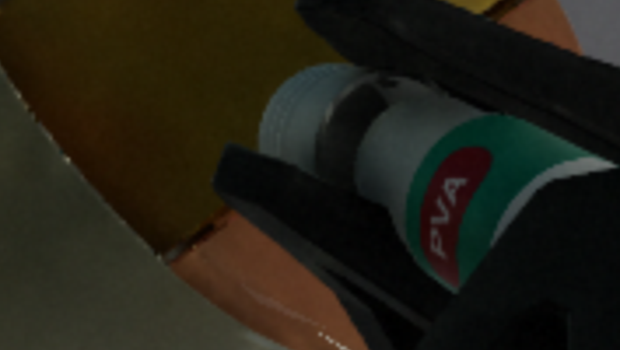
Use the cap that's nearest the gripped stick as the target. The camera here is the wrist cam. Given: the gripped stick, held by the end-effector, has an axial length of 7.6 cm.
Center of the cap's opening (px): [391, 152]
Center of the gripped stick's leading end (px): [412, 160]
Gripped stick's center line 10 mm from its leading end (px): [455, 185]
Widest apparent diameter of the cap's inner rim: 153 px
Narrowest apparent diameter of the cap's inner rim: 138 px
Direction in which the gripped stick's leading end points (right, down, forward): [-0.51, -0.25, 0.82]
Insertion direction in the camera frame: [-0.45, -0.05, 0.89]
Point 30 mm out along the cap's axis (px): [511, 175]
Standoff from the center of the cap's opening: 3 mm
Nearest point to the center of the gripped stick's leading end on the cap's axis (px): [401, 154]
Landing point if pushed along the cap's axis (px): [403, 158]
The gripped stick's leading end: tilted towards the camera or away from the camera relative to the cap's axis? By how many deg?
7° towards
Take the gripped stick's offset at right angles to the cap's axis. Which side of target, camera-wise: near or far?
Far.
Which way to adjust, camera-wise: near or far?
Near.
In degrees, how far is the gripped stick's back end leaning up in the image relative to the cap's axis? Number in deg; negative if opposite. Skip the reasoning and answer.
-11
